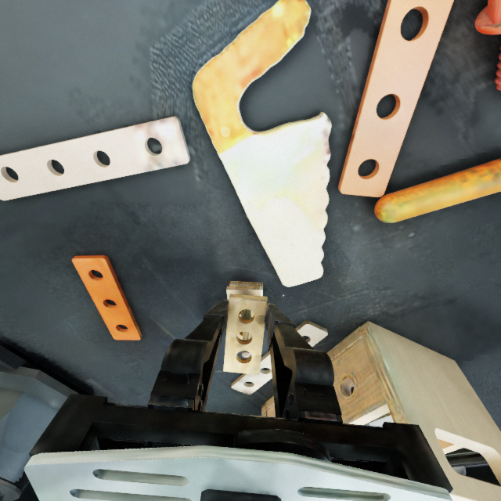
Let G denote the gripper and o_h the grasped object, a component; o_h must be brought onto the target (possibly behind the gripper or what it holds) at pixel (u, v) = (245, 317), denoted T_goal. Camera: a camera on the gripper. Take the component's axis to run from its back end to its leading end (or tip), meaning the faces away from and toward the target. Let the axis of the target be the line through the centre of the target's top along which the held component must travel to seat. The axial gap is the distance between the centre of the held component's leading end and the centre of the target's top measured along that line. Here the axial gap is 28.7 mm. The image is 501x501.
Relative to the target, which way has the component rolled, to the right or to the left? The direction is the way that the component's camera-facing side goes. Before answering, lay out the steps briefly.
Across its leading end, its midline runs from x=225, y=332 to x=262, y=335
Matched to the target, that would run from x=225, y=334 to x=263, y=333
So it's rolled about 6° to the right
Answer: Right
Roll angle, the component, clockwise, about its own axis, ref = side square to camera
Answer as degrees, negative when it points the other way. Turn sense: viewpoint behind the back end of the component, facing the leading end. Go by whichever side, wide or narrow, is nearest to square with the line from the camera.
1
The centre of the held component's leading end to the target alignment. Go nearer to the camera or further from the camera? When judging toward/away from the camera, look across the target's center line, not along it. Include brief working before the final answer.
Leading end at x=244, y=334, target at x=245, y=317
Gap along the axis ≈ 28.7 mm
Pushed straight on, it lands at x=246, y=307
Its miss has a component of 10.7 px nearer to the camera
Scale that way ≈ 0.76 px/mm
Offset = 10.7 / 0.76 = 14.1 mm
Answer: Further
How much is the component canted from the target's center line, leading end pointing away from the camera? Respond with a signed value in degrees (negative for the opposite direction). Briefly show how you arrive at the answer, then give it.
Leading end at x=244, y=334
10 mm back along its center line: x=243, y=342
If it were straight, that would be at x=243, y=344
The difference has a component of 2.1 px nearer to the camera
At about 0.81 px/mm, that's 2.1 / 0.81 = 2.6 mm
Its back end leans asin(2.6 / 10) = 15° that way, so its leading end points further from the camera
Answer: 15
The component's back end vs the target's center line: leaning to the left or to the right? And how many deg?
0 degrees
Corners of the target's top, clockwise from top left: x=225, y=289, x=260, y=289, x=261, y=341, x=232, y=341
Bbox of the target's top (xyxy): [225, 289, 261, 341]
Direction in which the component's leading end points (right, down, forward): [0.02, -0.34, 0.94]
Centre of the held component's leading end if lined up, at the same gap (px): x=243, y=344
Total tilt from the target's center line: 15 degrees
